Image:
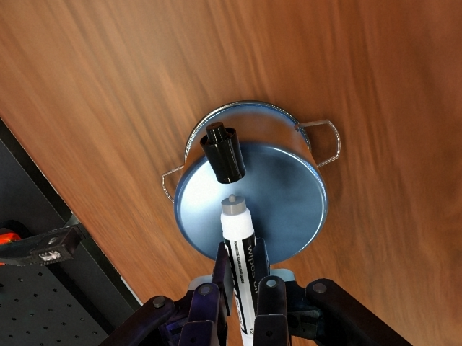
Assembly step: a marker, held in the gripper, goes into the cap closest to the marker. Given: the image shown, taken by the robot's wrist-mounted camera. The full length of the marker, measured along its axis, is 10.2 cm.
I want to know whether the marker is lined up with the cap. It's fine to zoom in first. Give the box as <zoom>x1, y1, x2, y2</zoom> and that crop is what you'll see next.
<zoom>150, 130, 300, 280</zoom>
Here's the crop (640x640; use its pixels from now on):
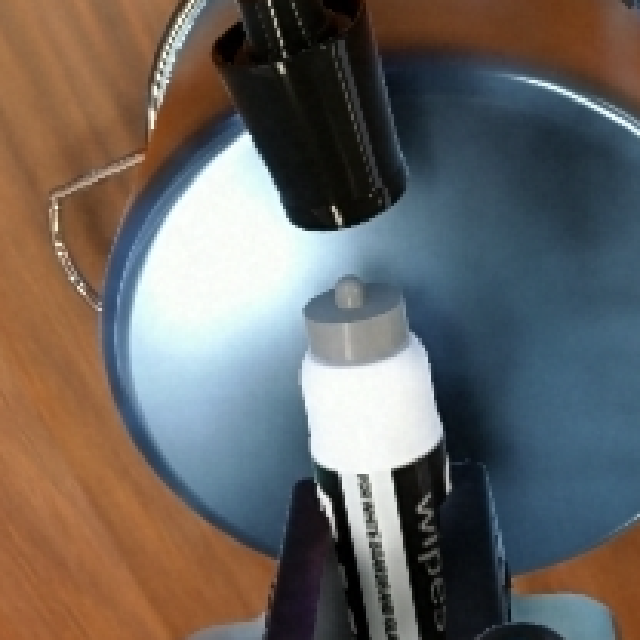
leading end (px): (347, 275)
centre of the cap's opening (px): (347, 195)
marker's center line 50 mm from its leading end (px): (407, 615)
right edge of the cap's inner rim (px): (403, 175)
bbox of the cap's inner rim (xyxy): [291, 163, 403, 229]
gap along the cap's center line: 12 mm
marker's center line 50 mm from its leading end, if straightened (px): (450, 556)
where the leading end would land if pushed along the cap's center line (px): (319, 197)

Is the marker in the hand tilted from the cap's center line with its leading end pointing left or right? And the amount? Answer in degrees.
right, 9°

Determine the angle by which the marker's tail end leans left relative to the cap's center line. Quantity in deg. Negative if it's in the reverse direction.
9

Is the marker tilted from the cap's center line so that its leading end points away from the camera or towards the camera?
away

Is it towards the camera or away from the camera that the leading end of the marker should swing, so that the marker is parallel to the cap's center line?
towards

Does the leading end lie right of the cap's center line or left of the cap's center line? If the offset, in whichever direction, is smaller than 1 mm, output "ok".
left

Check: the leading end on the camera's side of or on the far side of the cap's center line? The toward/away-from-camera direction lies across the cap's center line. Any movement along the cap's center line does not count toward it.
far side

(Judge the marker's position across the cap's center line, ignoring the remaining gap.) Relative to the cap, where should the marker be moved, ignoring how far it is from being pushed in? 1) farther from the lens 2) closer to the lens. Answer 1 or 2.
2
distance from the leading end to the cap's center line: 4 mm
